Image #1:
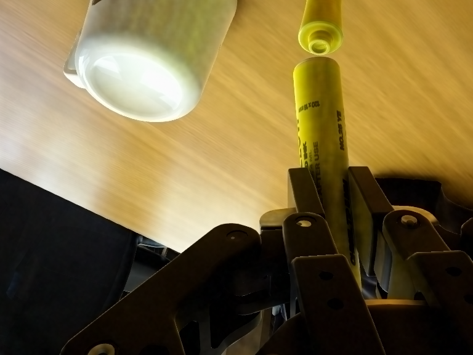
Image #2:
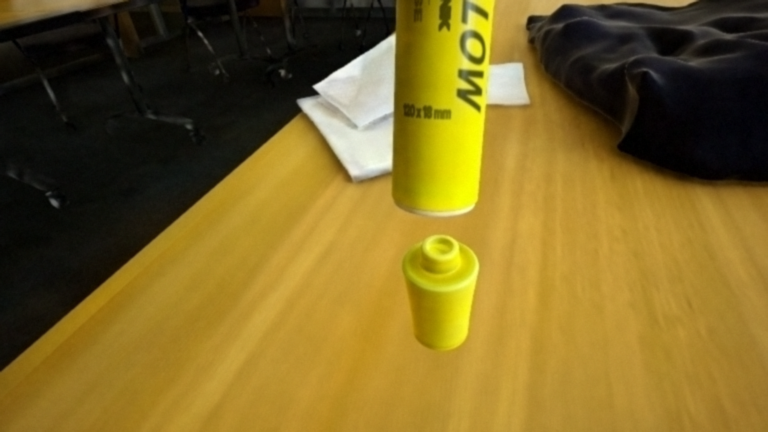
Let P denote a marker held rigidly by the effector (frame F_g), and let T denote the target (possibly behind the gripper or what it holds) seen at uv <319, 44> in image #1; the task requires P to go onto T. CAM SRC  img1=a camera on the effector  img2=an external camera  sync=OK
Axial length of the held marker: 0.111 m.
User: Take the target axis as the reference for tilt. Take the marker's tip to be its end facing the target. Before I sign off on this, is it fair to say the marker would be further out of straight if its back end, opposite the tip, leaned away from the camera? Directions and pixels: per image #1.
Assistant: Yes
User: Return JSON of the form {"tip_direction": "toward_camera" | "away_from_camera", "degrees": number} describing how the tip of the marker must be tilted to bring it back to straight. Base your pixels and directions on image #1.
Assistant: {"tip_direction": "away_from_camera", "degrees": 11.1}
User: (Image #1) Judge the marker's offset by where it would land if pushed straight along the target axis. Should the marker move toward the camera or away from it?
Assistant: away
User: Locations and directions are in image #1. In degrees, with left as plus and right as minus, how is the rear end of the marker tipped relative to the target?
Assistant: -9.1°
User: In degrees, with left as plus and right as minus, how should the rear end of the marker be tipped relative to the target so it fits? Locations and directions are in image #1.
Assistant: +9.1°
